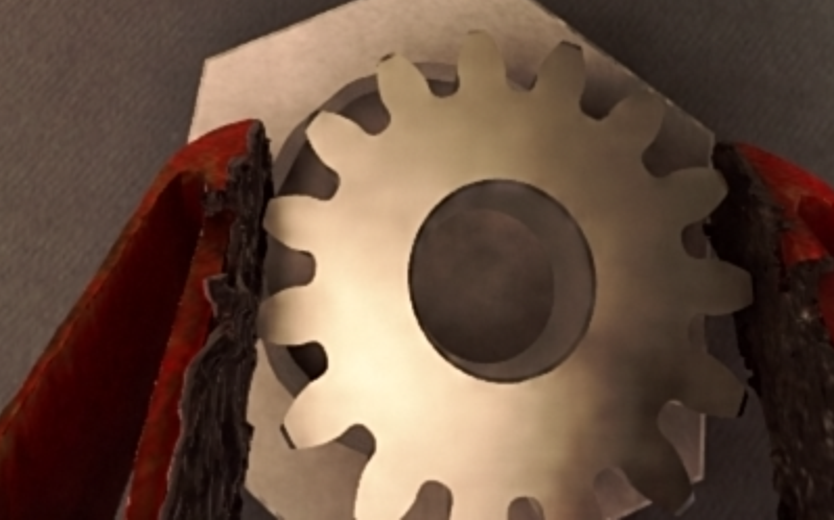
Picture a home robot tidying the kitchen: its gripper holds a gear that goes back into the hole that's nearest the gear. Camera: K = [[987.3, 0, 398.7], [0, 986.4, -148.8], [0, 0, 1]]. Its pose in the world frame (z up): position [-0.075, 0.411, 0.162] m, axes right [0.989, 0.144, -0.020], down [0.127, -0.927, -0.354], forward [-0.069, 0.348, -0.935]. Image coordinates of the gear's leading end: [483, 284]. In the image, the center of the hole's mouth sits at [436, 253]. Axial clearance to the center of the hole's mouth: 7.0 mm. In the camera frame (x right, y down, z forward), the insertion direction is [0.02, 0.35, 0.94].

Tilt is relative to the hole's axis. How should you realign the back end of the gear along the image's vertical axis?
Tilt it down
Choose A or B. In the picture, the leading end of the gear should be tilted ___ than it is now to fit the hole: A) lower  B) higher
B
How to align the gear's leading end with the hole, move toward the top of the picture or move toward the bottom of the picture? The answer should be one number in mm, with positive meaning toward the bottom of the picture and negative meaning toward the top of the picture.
-3
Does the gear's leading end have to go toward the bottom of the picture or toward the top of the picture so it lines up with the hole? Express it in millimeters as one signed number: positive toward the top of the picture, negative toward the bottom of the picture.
3
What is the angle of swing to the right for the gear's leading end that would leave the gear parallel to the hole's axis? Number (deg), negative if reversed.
0
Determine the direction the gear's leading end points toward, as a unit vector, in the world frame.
[0.01, -0.07, -1.00]
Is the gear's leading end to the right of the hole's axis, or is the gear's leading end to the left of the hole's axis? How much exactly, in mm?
right, 5 mm
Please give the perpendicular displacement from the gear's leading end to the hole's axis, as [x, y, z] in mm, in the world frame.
[-5.3, 2.1, 0.0]
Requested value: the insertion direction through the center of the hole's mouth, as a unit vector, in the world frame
[0.00, 0.00, -1.00]
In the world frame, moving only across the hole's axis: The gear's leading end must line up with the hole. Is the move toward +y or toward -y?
+y
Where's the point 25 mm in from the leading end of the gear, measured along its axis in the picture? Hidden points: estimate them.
[501, 277]
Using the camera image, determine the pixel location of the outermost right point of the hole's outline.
[627, 253]
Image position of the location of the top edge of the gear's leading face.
[477, 84]
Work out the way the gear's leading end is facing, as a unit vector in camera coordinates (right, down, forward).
[0.02, 0.42, 0.91]
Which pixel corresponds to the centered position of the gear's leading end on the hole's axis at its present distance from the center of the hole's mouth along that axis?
[436, 255]
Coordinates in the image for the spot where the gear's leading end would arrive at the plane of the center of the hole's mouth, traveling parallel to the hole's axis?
[479, 280]
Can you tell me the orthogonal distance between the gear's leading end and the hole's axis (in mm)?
6 mm
